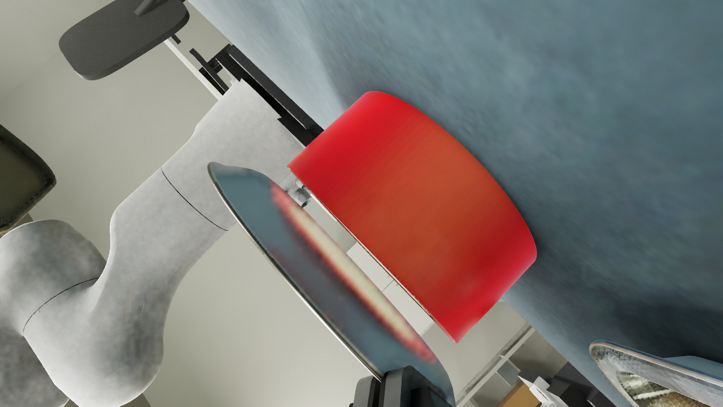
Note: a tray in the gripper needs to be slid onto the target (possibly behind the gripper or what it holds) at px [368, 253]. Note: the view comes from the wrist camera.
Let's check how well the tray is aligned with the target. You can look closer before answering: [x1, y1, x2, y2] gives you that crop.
[160, 77, 490, 407]
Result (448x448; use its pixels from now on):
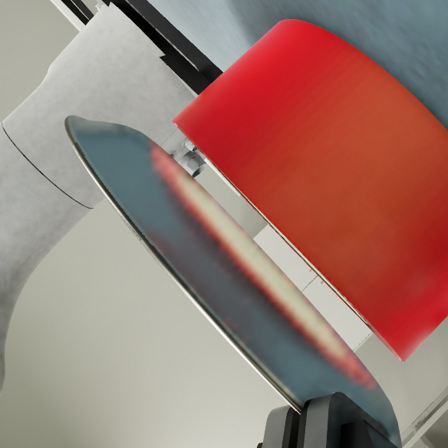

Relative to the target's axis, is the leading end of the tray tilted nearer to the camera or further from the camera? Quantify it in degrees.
nearer, 1 deg

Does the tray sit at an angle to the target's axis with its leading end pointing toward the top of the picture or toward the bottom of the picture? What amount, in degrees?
down, 1 deg

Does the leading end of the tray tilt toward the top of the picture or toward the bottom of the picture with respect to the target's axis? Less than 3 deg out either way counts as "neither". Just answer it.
neither
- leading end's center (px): [265, 260]
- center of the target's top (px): [283, 239]
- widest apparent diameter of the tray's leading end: 385 px
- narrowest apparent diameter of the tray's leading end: 20 px
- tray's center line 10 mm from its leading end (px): [241, 283]
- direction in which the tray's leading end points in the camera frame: [0.73, -0.68, 0.06]
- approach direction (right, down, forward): [0.72, -0.69, 0.08]
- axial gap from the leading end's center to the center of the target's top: 8.6 mm
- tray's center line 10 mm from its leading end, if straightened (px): [241, 284]
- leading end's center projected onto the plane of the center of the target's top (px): [285, 241]
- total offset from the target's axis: 6.9 mm
